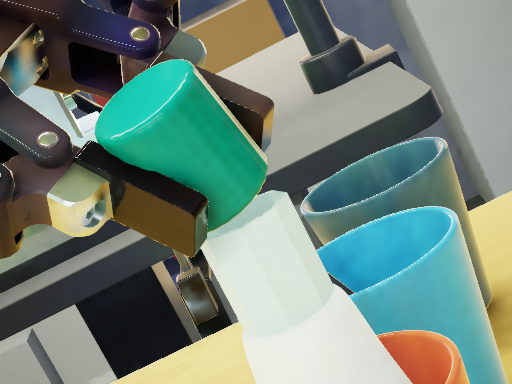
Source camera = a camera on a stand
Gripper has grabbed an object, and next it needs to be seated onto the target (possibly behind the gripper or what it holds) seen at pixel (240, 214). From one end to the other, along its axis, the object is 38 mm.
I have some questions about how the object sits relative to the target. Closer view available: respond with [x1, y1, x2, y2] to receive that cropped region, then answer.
[80, 20, 320, 260]
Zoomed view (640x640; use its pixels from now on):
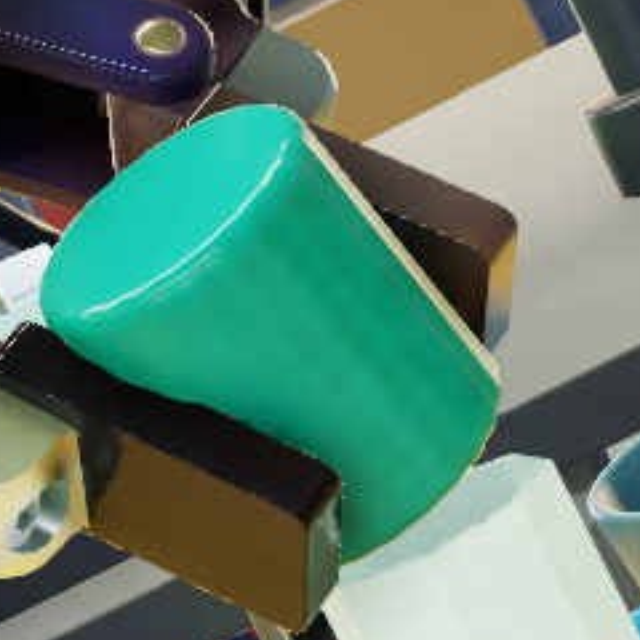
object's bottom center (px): (372, 466)
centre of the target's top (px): (427, 518)
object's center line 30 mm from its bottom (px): (209, 265)
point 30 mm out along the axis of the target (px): (300, 270)
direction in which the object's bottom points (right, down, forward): [0.54, 0.69, 0.48]
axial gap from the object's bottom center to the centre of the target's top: 7 mm
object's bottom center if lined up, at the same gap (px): (397, 459)
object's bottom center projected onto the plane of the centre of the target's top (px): (403, 525)
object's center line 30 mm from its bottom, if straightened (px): (244, 218)

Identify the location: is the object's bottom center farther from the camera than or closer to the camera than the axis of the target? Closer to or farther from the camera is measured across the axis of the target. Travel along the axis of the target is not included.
farther

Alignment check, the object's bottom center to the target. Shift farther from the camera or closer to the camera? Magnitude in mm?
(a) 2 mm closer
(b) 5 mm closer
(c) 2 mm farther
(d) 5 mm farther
a

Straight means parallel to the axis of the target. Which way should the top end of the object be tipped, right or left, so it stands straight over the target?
It should be tipped right.

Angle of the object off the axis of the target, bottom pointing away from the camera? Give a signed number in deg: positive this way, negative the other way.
+16

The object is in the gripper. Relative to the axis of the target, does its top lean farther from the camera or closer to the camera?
closer

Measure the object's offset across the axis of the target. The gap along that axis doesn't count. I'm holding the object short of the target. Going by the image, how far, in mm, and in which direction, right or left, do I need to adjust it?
3 mm, right
